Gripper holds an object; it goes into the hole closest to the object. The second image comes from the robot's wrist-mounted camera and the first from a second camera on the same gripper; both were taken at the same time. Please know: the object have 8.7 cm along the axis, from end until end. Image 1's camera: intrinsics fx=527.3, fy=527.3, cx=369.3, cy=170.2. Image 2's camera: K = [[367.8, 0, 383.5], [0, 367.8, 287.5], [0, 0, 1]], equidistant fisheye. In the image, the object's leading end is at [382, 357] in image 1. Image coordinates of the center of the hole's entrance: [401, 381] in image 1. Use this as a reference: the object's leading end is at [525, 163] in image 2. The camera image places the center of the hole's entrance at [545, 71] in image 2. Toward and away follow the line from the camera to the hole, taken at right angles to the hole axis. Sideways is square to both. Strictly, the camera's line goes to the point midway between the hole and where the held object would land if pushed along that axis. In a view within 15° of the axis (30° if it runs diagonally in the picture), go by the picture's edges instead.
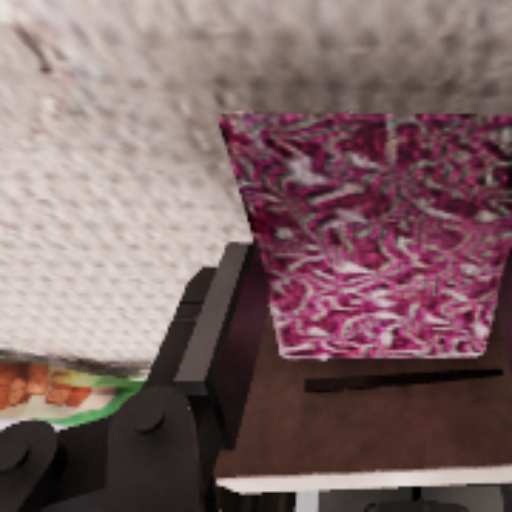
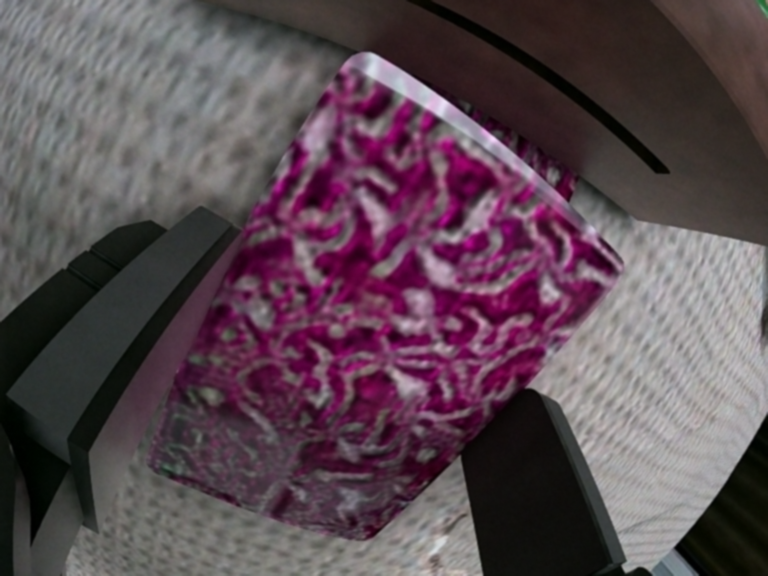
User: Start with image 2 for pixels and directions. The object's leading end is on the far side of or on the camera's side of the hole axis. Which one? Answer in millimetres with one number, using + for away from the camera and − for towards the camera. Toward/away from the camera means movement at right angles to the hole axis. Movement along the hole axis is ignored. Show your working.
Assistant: Image 2: leading end at [525, 163], hole at [545, 71]
Image 1: leading end at [382, 357], hole at [401, 381]
Let g be the gap along the axis, d the offset away from image 2's camera, and s the offset to the right in image 2
s ≈ 2.1 mm
In image 2 it looks 13.7 mm out along the axis: 0.86 g + 0.52 d - 0.01 s = 13.7
In image 1 it looks 7.7 mm out along the axis: 0.31 g + 0.95 d - 0.09 s = 7.7
Solving: g = 13.6 mm, d = 3.9 mm
So: 3.9
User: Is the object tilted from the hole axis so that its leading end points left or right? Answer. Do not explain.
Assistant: Right
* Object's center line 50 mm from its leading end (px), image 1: [382, 249]
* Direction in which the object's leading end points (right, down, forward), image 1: [0.02, 0.72, 0.70]
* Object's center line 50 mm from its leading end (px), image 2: [342, 415]
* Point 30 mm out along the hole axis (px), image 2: [468, 259]
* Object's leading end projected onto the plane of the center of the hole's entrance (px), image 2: [554, 88]
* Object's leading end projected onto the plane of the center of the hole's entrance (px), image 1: [389, 373]
